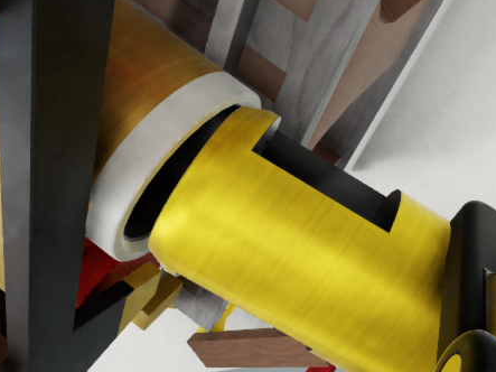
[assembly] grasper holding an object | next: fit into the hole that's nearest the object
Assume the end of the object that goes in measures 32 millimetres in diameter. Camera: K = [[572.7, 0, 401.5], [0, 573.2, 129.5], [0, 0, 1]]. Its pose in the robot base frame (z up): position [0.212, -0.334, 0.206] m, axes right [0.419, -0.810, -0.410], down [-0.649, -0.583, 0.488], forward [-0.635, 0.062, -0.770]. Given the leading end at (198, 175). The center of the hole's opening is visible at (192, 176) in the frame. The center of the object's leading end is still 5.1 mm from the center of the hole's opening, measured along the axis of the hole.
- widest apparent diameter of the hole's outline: 184 px
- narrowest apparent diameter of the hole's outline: 52 px
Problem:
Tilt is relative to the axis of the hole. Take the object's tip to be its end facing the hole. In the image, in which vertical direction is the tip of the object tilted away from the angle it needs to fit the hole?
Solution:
Down
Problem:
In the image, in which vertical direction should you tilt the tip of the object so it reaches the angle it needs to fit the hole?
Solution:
Up
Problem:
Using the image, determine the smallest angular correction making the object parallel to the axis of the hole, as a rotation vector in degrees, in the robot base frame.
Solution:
[-9, 0, 4]
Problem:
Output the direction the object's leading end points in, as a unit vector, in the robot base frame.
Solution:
[0.06, 0.98, 0.18]
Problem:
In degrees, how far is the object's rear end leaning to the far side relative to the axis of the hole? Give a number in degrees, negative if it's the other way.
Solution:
8
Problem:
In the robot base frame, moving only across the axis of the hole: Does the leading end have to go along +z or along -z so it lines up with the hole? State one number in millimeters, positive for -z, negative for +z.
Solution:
8.1
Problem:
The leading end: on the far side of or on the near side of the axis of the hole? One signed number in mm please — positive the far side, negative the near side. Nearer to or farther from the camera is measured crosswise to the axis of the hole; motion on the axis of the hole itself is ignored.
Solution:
-15.2
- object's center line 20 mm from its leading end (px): (298, 233)
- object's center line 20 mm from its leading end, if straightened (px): (291, 242)
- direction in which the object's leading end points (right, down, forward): [-0.84, -0.53, -0.12]
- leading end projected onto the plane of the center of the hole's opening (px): (175, 158)
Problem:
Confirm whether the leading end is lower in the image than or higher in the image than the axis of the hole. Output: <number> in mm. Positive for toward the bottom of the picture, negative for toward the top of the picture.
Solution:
-0.8
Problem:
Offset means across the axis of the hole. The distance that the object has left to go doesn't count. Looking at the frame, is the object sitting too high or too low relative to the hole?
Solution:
Too high
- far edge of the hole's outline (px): (211, 189)
